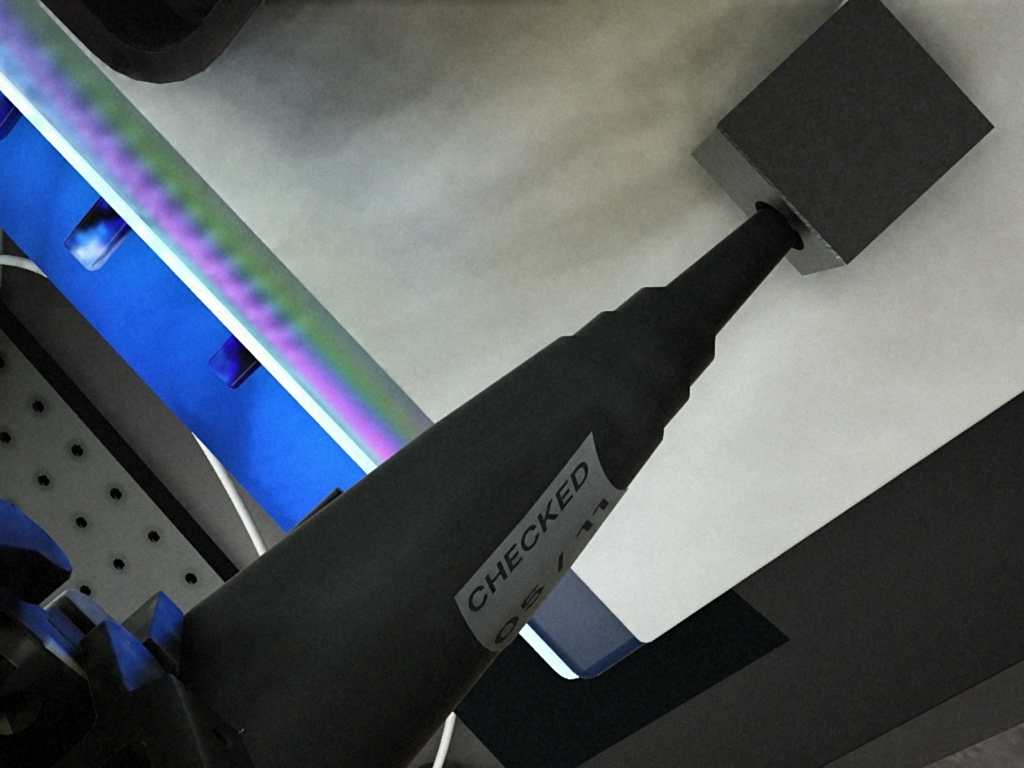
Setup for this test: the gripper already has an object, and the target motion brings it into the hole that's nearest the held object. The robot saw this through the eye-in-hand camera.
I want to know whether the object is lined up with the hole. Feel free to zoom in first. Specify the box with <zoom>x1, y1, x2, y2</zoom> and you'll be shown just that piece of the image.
<zoom>590, 150, 810, 370</zoom>
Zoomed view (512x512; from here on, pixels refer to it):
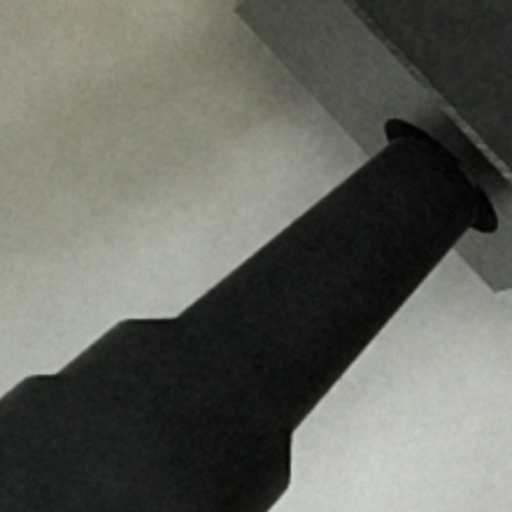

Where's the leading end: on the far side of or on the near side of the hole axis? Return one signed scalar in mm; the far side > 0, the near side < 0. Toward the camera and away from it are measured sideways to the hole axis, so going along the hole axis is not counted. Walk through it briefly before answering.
Leading end at (432, 181), hole at (440, 176)
Gap along the axis ≈ 1.4 mm
Pushed straight in, it lands at (444, 170)
Its miss has a component of 6.5 px to the near side
Scale that way ≈ 3.44 px/mm
Offset = 6.5 / 3.44 = 1.9 mm
So: -1.9

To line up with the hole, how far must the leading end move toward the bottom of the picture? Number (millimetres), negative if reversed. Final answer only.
0.1

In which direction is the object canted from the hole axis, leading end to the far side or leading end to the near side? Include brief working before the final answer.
If it were straight, the object would be seen about 74° from end-on
It's seen about 62° from end-on
Its tail end leans 74 - 62 = 12° to the near side, so its leading end points to the far side
So: Far side

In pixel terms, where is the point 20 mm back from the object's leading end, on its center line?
(276, 332)

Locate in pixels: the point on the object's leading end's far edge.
(411, 201)

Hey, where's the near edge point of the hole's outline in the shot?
(458, 159)

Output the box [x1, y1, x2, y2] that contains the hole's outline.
[384, 118, 498, 233]

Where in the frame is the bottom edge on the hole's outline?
(495, 232)

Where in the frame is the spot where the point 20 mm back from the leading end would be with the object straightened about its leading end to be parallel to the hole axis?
(263, 340)
